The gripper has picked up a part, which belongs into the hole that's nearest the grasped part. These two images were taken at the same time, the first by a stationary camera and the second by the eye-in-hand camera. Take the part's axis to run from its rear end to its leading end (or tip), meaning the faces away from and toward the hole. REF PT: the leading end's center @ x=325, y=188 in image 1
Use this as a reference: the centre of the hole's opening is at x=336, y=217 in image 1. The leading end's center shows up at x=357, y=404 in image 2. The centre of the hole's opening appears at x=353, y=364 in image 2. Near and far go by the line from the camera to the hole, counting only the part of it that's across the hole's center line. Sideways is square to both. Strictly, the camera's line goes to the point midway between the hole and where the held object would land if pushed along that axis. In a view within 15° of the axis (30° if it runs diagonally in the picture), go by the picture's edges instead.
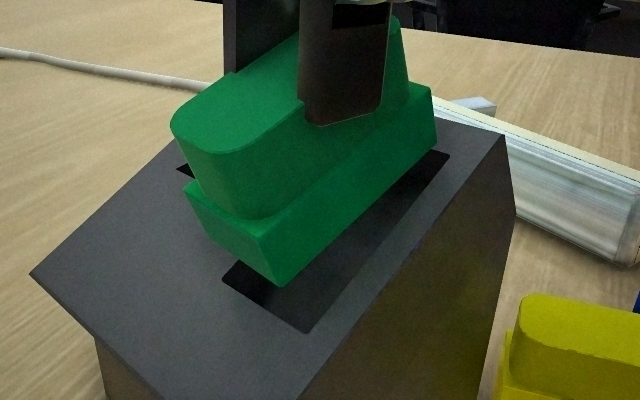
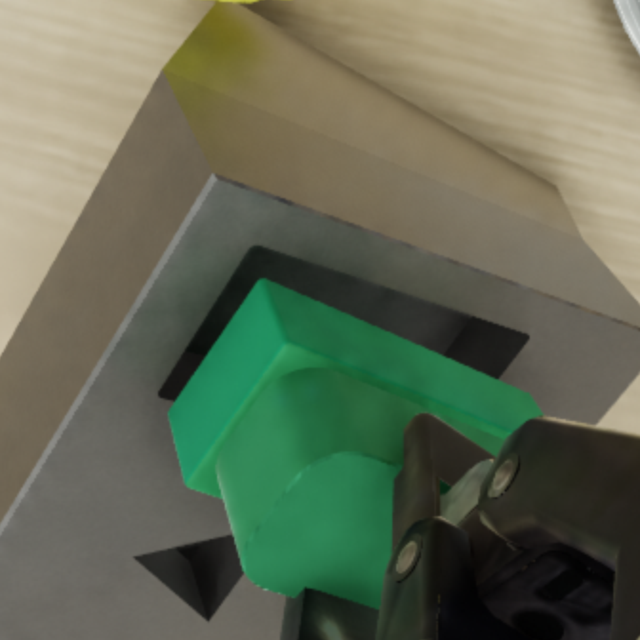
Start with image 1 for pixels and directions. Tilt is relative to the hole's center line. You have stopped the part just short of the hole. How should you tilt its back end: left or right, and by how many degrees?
Left, 6°
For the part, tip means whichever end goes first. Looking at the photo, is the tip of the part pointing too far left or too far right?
It's pointing too far left.
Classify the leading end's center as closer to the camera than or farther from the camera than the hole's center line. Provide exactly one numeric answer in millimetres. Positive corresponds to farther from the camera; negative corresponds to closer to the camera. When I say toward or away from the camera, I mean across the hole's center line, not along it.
2.7
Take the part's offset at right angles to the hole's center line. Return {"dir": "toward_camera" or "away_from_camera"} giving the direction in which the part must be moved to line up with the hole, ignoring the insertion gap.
{"dir": "toward_camera"}
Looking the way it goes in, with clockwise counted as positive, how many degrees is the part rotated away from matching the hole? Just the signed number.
+3
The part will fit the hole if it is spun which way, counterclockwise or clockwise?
counterclockwise
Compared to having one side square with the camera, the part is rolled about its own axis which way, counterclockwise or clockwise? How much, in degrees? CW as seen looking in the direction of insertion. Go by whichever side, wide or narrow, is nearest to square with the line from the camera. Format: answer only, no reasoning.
counterclockwise, 34°
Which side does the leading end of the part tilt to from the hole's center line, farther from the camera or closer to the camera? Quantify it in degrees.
closer, 1°
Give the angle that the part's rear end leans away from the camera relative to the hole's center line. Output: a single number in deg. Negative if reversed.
1
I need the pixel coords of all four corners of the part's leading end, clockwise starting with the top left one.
x=207, y=236, x=358, y=111, x=439, y=141, x=281, y=289
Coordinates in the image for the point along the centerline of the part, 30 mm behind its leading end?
x=297, y=100
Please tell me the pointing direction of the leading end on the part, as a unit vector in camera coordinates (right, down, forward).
[0.23, 0.71, 0.67]
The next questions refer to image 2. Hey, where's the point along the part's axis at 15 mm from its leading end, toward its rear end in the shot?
x=382, y=459
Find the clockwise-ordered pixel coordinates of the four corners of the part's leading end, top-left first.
x=261, y=276, x=533, y=395, x=437, y=512, x=164, y=415
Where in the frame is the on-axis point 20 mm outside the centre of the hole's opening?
x=393, y=438
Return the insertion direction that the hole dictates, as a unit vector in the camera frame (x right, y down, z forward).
[-0.31, -0.56, 0.77]
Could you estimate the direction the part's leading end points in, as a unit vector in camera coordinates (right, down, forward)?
[-0.24, -0.50, 0.83]
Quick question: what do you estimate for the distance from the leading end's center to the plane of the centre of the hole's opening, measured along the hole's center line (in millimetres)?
9.6 mm
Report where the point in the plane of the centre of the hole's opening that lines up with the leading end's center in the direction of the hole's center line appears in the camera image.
x=339, y=370
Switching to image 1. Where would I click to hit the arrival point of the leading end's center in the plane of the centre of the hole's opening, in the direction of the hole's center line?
x=335, y=210
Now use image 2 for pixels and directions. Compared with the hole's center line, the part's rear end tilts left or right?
left
